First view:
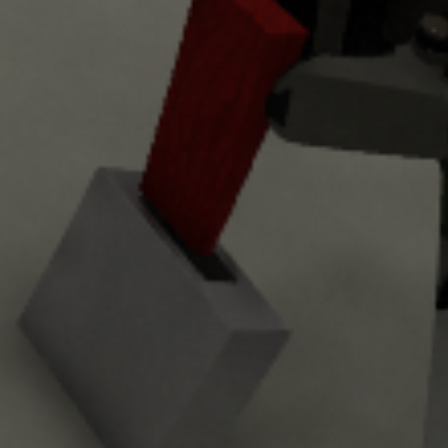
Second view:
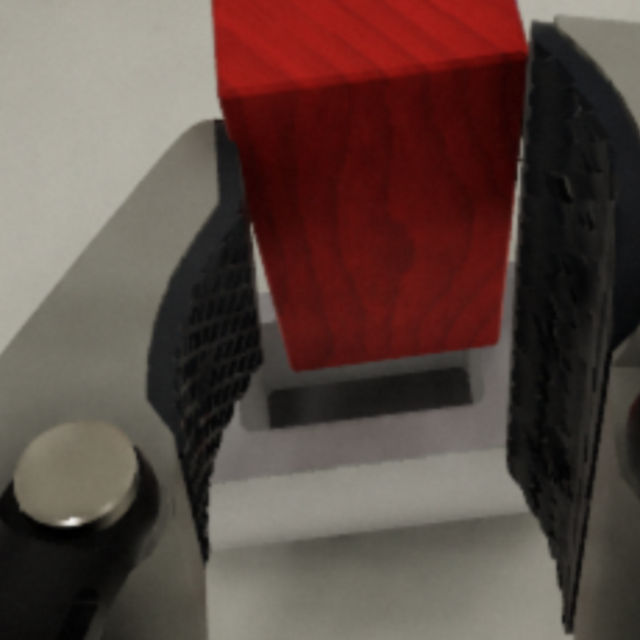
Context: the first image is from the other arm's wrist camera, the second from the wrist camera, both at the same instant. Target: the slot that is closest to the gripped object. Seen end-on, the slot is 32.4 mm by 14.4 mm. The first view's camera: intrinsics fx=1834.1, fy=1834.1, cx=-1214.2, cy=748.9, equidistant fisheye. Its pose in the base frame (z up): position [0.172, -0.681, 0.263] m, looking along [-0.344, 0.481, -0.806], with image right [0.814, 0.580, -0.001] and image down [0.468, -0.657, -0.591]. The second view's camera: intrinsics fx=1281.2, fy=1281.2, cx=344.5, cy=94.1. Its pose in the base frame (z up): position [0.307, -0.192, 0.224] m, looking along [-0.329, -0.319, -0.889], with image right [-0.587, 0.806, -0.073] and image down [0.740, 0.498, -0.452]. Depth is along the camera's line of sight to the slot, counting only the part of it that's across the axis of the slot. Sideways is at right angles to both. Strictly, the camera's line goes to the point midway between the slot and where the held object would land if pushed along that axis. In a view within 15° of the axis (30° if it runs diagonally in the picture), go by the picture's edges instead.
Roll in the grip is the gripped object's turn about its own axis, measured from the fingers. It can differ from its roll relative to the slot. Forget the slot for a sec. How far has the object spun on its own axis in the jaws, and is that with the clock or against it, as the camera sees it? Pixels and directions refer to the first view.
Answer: 6 degrees against the clock
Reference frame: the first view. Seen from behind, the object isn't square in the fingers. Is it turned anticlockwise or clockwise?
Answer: anticlockwise
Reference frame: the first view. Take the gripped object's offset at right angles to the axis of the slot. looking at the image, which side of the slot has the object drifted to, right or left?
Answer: left
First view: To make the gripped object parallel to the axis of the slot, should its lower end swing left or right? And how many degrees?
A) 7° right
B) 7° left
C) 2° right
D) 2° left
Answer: B
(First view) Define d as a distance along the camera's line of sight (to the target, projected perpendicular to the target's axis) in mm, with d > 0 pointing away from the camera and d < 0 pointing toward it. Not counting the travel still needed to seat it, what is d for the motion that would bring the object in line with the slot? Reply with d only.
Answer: -1
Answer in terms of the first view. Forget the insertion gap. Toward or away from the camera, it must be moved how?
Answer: Toward the camera
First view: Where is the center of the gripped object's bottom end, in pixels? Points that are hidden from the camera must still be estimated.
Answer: [174, 223]
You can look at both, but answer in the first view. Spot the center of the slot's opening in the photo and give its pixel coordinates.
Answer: [188, 239]
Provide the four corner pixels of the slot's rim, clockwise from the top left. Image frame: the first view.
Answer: [135, 196], [170, 199], [240, 283], [205, 281]
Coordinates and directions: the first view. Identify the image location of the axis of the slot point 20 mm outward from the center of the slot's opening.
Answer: [221, 178]
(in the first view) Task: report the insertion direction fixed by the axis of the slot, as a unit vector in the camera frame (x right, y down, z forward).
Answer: [0.00, 0.59, 0.81]
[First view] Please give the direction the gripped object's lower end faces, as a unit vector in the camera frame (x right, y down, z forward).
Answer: [0.17, 0.58, 0.79]
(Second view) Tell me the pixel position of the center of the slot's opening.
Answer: [357, 364]
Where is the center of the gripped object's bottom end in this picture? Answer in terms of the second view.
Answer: [393, 343]
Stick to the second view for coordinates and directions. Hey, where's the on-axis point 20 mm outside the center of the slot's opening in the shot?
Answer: [347, 319]
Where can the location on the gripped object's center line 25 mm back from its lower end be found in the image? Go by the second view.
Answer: [385, 249]
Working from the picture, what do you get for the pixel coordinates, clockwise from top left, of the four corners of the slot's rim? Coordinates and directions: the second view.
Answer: [233, 327], [470, 297], [486, 402], [241, 433]
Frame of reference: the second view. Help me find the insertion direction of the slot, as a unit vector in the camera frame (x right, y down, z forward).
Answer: [0.07, 0.45, 0.89]
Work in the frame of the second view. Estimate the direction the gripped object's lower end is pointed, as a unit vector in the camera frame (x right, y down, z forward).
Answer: [0.07, 0.60, 0.80]
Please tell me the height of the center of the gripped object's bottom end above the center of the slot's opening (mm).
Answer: 1
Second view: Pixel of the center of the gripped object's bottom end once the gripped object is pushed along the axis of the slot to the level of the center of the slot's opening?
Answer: [393, 345]
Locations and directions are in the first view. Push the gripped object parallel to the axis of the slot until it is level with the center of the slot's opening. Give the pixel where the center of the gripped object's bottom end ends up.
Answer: [172, 225]
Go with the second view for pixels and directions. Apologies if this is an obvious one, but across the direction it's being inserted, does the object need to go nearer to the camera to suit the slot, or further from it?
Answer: nearer
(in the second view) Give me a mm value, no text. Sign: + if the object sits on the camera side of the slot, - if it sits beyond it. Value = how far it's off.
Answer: -2
